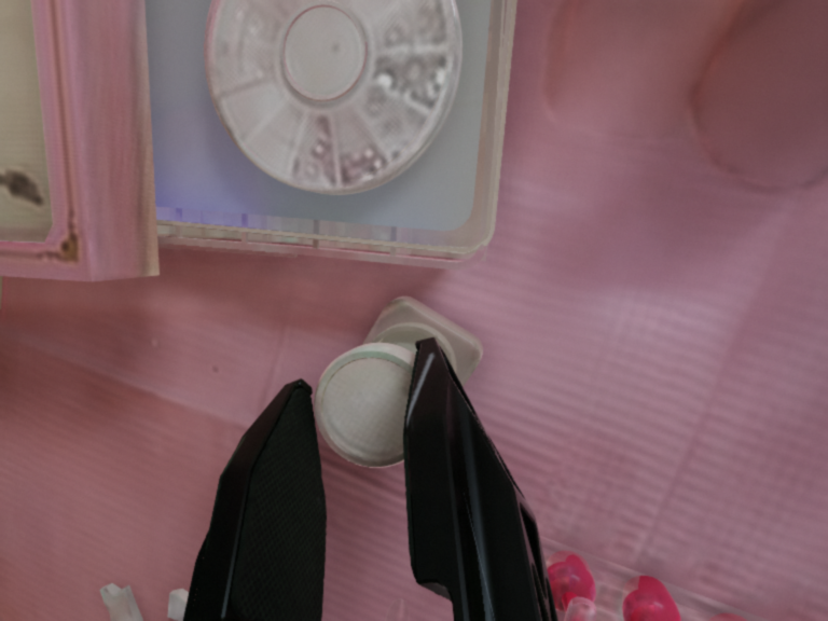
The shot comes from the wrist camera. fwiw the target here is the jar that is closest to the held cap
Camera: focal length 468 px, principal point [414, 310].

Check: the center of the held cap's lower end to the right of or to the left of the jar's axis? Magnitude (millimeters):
left, 4.5 mm

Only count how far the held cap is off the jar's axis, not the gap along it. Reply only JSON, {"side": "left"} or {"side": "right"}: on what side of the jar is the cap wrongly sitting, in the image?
{"side": "left"}

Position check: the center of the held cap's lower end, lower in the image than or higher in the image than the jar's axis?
lower

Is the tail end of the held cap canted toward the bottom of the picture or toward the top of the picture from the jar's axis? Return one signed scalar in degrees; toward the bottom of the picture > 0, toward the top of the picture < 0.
-1.0

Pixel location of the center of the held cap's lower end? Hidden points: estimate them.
[379, 401]

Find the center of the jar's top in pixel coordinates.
[406, 370]

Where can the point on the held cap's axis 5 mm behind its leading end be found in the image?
[374, 407]

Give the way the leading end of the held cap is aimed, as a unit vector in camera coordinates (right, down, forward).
[0.21, -0.13, 0.97]

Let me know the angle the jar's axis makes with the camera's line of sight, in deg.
21.5 degrees

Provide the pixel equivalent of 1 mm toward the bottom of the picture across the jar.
3.6

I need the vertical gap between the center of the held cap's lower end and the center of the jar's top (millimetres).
9.6 mm

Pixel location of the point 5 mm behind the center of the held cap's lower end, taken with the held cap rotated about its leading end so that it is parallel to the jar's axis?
[373, 408]

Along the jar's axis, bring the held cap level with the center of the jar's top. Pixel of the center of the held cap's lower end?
[390, 389]

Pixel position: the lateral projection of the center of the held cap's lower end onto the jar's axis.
[396, 381]

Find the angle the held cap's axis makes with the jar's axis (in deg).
1.7 degrees
